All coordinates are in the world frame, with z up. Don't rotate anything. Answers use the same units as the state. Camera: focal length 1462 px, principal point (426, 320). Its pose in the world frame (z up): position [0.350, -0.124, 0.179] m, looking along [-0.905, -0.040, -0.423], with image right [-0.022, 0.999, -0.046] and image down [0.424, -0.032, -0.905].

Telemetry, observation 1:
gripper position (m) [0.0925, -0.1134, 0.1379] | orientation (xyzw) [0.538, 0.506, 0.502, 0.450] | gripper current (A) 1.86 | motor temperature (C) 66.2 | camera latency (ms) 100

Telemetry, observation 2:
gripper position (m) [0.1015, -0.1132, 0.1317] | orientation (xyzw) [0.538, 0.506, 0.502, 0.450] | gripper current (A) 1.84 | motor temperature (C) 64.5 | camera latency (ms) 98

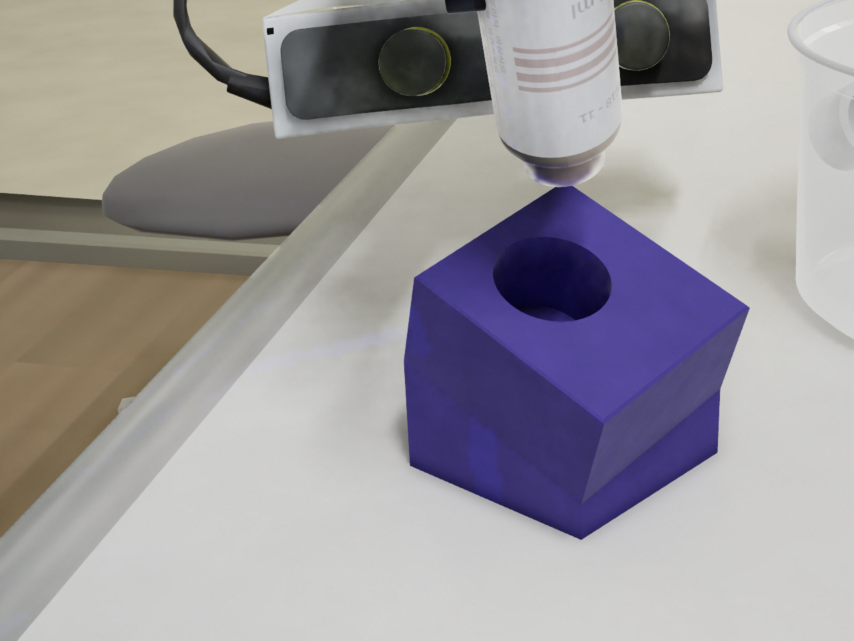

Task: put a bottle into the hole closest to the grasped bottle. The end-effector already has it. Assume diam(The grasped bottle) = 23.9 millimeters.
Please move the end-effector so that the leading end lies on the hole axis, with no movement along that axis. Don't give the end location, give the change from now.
[0.0037, 0.0019, -0.0017]
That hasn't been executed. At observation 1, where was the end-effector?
[0.0925, -0.1134, 0.1379]
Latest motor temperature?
64.5 C
